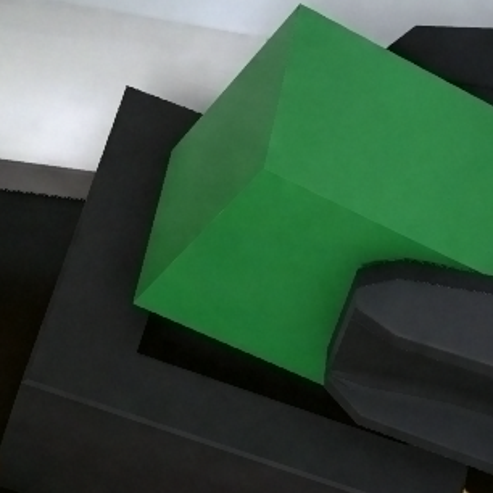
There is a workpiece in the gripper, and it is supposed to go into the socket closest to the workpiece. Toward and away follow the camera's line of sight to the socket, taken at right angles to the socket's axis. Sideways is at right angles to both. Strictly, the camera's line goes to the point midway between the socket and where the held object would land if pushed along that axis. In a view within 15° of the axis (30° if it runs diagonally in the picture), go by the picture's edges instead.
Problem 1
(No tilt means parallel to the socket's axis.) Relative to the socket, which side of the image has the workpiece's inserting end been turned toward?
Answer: Left

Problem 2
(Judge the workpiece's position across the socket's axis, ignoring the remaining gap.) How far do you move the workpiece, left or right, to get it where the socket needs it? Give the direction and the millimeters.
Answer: 6.1 mm right

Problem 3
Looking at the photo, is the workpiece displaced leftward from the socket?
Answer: Yes

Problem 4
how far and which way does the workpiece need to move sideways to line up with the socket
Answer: 6.1 mm right

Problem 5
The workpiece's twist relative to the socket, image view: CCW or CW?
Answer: CCW

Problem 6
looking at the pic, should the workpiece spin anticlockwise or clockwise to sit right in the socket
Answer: clockwise

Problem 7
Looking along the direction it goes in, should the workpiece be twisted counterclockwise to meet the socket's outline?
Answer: No.

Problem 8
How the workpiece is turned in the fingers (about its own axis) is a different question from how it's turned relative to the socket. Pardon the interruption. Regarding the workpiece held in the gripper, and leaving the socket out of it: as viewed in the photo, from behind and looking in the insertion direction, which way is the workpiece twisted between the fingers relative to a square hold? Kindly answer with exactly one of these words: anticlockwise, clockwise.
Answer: clockwise

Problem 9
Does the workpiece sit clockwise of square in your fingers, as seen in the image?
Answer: Yes
